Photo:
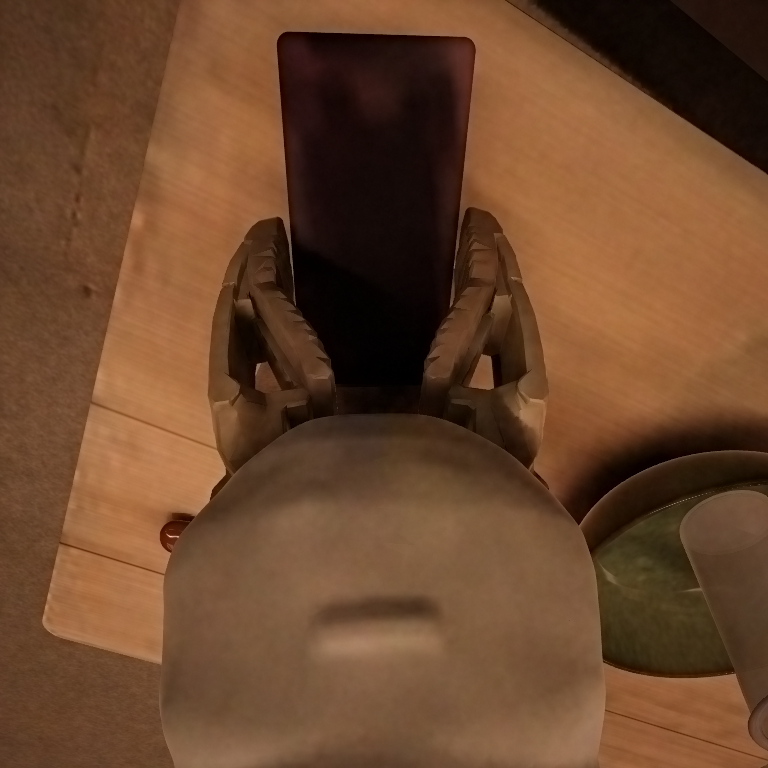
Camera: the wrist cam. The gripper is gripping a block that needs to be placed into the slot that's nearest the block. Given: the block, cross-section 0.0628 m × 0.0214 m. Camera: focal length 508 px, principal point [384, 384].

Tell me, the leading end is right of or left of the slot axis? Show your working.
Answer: Leading end at [372, 375], slot at [370, 373]
Gap along the axis ≈ 2.3 mm
Pushed straight in, it lands at [372, 379]
Its miss has a component of 1.9 px right
Scale that way ≈ 2.15 px/mm
Offset = 1.9 / 2.15 = 0.9 mm
Final answer: right

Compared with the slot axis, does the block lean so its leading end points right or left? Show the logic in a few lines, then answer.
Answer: Leading end at [372, 375]
50 mm back along its center line: [373, 270]
If it were straight, that would be at [366, 270]
The difference has a component of 6.8 px right
At about 2.46 px/mm, that's 6.8 / 2.46 = 2.8 mm
Its back end leans asin(2.8 / 50) = 3° that way, so its leading end points left
Final answer: left

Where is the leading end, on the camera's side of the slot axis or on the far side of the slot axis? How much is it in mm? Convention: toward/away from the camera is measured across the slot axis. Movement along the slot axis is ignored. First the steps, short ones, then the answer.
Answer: Leading end at [372, 375], slot at [370, 373]
Gap along the axis ≈ 2.3 mm
Pushed straight in, it lands at [372, 379]
Its miss has a component of 5.6 px towards the camera
Scale that way ≈ 1.14 px/mm
Offset = 5.6 / 1.14 = 4.9 mm
Final answer: camera's side, 4.9 mm

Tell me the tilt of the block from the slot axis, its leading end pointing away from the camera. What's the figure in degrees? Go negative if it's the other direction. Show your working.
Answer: Leading end at [372, 375]
50 mm back along its center line: [373, 270]
If it were straight, that would be at [366, 270]
The difference has a component of 0.2 px away from the camera
At about 0.87 px/mm, that's 0.2 / 0.87 = 0.2 mm
Its back end leans asin(0.2 / 50) = 0° that way
Final answer: 0

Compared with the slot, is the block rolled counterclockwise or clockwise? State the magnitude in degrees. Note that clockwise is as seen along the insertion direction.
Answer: counterclockwise, 1°
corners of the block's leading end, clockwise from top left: [308, 362], [436, 365], [440, 388], [302, 385]
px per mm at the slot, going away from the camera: 1.1
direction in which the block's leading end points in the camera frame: [-0.03, 0.84, 0.54]
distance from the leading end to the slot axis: 5.0 mm
